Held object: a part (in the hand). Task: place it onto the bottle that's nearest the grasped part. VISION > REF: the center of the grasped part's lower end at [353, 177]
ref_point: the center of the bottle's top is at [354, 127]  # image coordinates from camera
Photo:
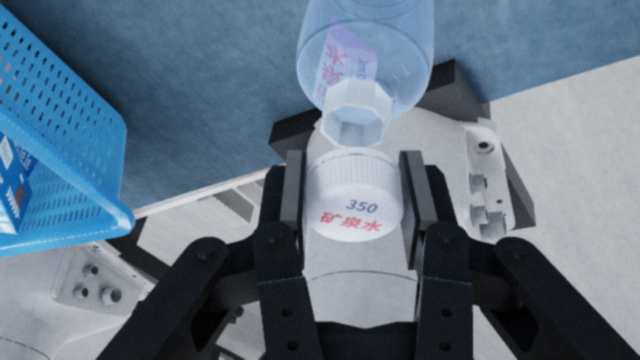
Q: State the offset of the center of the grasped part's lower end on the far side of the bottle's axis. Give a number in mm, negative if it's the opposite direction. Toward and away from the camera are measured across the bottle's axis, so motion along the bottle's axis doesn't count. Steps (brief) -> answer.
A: Leading end at [353, 177], bottle at [354, 127]
Gap along the axis ≈ 25.5 mm
Pushed straight on, it lands at [360, 124]
Its miss has a component of 4.2 px to the near side
Scale that way ≈ 1.76 px/mm
Offset = 4.2 / 1.76 = 2.4 mm
=> -2.4

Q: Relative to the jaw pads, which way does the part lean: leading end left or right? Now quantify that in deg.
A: 0°

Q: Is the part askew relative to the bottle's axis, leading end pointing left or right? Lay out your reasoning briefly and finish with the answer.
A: Leading end at [353, 177]
10 mm back along its center line: [354, 200]
If it were straight, that would be at [350, 201]
The difference has a component of 4.1 px right
At about 2.94 px/mm, that's 4.1 / 2.94 = 1.4 mm
Its back end leans asin(1.4 / 10) = 8° that way, so its leading end points left
=> left

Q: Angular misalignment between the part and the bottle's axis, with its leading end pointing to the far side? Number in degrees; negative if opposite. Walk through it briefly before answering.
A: Leading end at [353, 177]
10 mm back along its center line: [354, 200]
If it were straight, that would be at [350, 201]
The difference has a component of 0.9 px to the near side
At about 1.64 px/mm, that's 0.9 / 1.64 = 0.5 mm
Its back end leans asin(0.5 / 10) = 3° that way, so its leading end points to the far side
=> 3

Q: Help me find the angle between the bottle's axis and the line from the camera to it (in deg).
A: 48°

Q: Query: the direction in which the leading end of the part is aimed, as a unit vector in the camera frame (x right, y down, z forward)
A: [0.00, -0.78, 0.63]

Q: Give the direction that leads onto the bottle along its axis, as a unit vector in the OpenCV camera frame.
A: [0.14, -0.80, 0.58]

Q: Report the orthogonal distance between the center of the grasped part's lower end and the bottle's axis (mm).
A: 3.3 mm

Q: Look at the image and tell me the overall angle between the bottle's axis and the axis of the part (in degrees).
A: 9°
